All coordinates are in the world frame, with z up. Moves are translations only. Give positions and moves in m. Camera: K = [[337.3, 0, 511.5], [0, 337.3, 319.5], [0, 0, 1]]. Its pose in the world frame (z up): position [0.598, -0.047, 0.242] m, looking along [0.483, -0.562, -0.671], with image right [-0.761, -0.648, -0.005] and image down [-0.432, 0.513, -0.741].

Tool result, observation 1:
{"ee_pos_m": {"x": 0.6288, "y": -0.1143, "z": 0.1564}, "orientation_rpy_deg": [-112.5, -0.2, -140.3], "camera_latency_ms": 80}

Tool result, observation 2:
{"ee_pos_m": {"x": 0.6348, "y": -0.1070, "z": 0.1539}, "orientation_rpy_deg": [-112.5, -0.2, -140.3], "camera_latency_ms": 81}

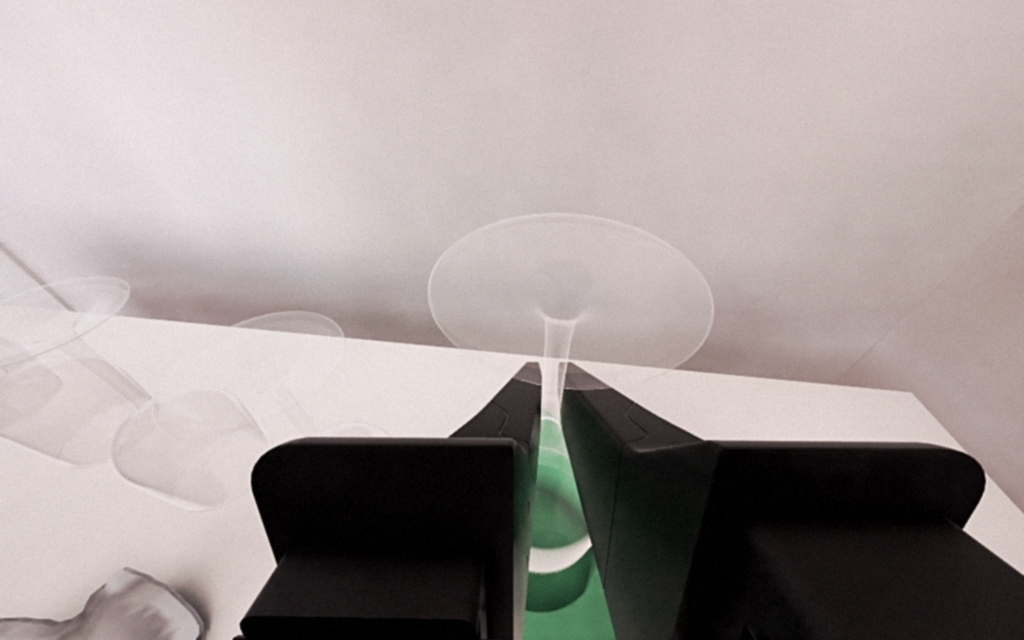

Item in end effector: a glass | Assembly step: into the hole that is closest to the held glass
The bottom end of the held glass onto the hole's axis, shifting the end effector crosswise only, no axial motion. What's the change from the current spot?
{"x": -0.0051, "y": 0.0081, "z": 0.0000}
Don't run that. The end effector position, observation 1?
{"x": 0.6288, "y": -0.1143, "z": 0.1564}
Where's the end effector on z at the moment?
0.1539 m
